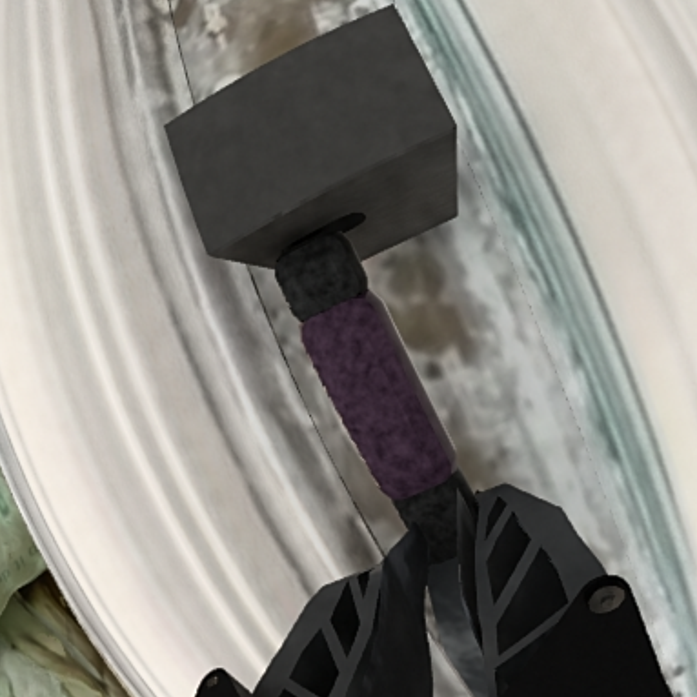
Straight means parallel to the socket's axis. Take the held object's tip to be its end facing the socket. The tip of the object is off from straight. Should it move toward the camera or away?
away
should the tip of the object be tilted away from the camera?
yes
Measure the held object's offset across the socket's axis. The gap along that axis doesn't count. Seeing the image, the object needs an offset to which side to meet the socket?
The right
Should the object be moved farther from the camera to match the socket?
Yes
